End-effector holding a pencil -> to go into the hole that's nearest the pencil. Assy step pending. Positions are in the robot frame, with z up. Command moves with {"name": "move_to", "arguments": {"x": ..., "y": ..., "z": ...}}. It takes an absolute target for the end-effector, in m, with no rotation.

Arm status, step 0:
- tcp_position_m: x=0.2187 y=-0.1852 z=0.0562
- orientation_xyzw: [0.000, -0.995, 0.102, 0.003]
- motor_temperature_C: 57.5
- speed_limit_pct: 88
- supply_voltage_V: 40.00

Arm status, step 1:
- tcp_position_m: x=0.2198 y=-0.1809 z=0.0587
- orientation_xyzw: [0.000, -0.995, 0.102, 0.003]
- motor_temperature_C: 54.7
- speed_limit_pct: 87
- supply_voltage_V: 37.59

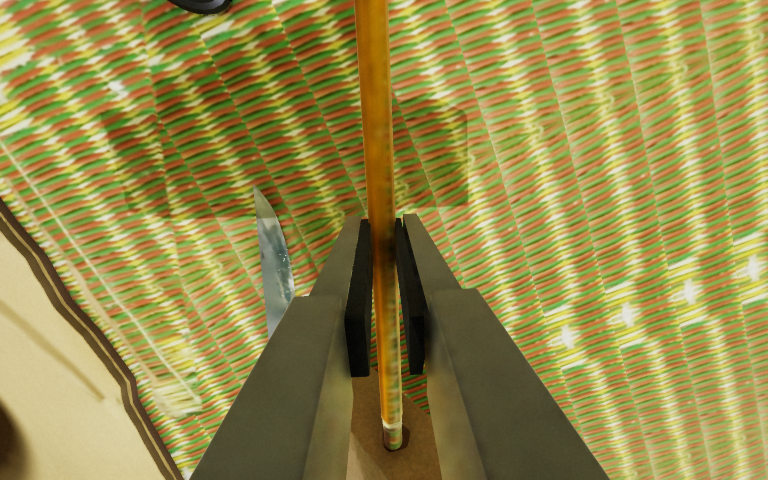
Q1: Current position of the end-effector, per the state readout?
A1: x=0.2198 y=-0.1809 z=0.0587
